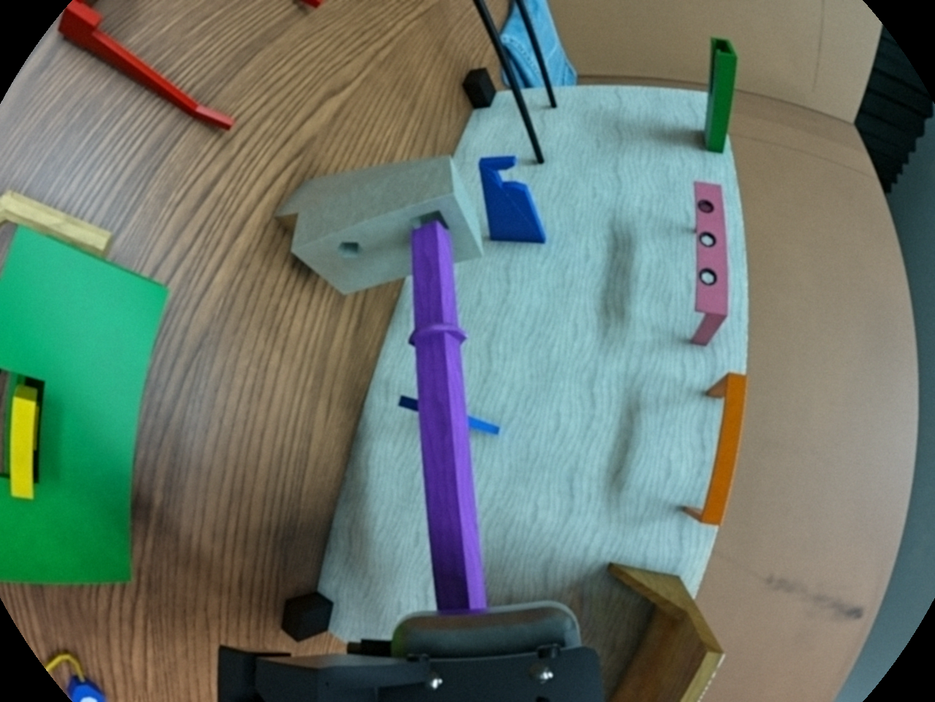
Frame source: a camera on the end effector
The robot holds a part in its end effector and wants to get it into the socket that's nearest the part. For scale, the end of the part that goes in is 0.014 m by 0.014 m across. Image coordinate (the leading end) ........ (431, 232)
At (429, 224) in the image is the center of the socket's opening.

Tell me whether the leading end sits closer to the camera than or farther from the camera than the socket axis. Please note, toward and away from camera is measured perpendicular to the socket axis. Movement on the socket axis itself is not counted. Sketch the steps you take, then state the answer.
Leading end at (431, 232), socket at (429, 224)
Gap along the axis ≈ 2.6 mm
Pushed straight in, it lands at (430, 228)
Its miss has a component of 4.9 px farther from the camera
Scale that way ≈ 1.35 px/mm
Offset = 4.9 / 1.35 = 3.6 mm
So: farther
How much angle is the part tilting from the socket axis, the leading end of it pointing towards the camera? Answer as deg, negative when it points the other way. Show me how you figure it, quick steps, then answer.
Leading end at (431, 232)
50 mm back along its center line: (436, 327)
If it were straight, that would be at (437, 326)
The difference has a component of 1.2 px farther from the camera
At about 1.04 px/mm, that's 1.2 / 1.04 = 1.2 mm
Its back end leans asin(1.2 / 50) = 1° that way, so its leading end points closer to the camera
So: 1
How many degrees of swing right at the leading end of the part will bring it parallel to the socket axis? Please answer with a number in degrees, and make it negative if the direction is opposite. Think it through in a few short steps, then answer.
Leading end at (431, 232)
50 mm back along its center line: (436, 327)
If it were straight, that would be at (437, 326)
The difference has a component of 0.3 px left
At about 2.42 px/mm, that's 0.3 / 2.42 = 0.1 mm
Its back end leans asin(0.1 / 50) = 0° that way
So: 0
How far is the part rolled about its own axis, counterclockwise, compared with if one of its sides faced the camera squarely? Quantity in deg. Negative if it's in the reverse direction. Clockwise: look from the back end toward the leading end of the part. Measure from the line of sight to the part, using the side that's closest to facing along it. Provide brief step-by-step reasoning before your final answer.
Across its leading end, its midline runs from (418, 237) to (443, 227)
Square to the camera, that would run from (416, 233) to (445, 232)
So it's rolled about 27° counterclockwise
So: 27
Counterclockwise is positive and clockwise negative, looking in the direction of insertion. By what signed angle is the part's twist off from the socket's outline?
+8°
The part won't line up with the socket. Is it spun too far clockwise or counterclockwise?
It's spun 8° too far counterclockwise.
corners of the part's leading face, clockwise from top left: (410, 230), (436, 219), (450, 235), (425, 245)
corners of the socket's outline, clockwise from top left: (408, 218), (439, 209), (449, 229), (421, 237)
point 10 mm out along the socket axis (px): (430, 240)
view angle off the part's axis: 51 deg
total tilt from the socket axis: 1 deg
